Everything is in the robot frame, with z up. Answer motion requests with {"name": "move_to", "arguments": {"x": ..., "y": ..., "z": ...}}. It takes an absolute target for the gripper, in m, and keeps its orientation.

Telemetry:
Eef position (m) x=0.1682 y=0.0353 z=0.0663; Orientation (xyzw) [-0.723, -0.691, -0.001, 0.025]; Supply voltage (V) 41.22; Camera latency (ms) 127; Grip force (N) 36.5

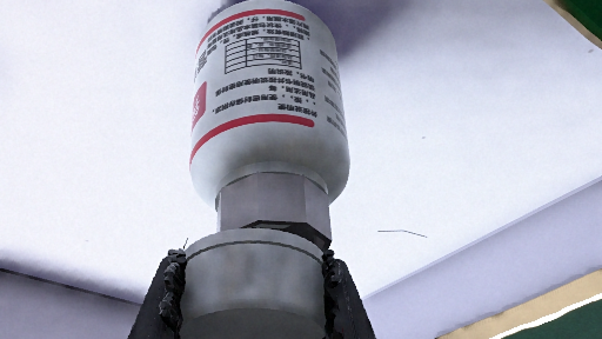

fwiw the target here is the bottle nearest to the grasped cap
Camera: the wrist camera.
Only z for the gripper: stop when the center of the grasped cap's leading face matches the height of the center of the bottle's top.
{"name": "move_to", "arguments": {"x": 0.1682, "y": 0.0353, "z": 0.0628}}
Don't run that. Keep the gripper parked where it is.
{"name": "move_to", "arguments": {"x": 0.1682, "y": 0.0353, "z": 0.0663}}
